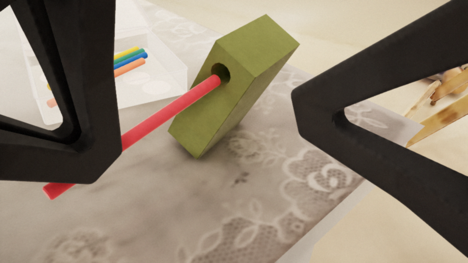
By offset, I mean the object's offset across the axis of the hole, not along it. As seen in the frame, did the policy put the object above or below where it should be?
Below
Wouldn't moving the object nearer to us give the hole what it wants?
Yes
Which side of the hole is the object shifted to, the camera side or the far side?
The far side, 2.7 mm.
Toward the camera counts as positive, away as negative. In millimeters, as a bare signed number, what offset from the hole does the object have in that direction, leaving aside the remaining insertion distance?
-2.7
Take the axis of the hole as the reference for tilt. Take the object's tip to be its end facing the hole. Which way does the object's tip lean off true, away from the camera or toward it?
Toward
